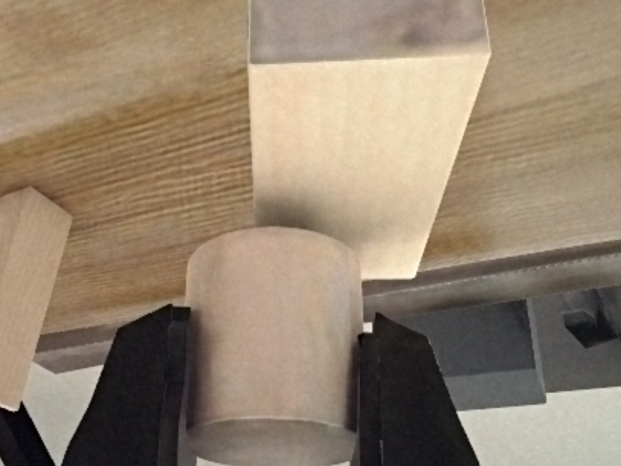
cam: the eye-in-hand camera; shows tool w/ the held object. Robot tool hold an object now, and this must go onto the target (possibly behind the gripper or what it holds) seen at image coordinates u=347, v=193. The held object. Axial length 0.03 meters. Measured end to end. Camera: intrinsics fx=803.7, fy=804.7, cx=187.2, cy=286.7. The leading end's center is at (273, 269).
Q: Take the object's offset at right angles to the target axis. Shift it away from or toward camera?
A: Toward
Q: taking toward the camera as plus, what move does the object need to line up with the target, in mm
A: +11.6 mm
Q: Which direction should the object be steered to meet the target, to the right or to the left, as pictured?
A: It should be steered to the right.
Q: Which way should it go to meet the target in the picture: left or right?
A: Right
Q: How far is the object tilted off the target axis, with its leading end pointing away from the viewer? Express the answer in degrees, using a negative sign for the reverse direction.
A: 0
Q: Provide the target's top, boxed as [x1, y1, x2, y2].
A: [245, 55, 493, 281]
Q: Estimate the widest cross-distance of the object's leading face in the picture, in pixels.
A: 172 px
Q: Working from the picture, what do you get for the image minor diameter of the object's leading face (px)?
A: 80 px
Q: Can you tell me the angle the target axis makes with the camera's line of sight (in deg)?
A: 57°
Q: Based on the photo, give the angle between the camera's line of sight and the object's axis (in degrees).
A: 62°
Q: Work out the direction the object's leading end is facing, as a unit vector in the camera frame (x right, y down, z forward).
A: [0.05, -0.90, 0.44]
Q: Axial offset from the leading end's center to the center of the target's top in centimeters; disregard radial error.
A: 0.69 cm
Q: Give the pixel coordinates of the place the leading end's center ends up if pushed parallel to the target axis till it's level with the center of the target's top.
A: (273, 233)
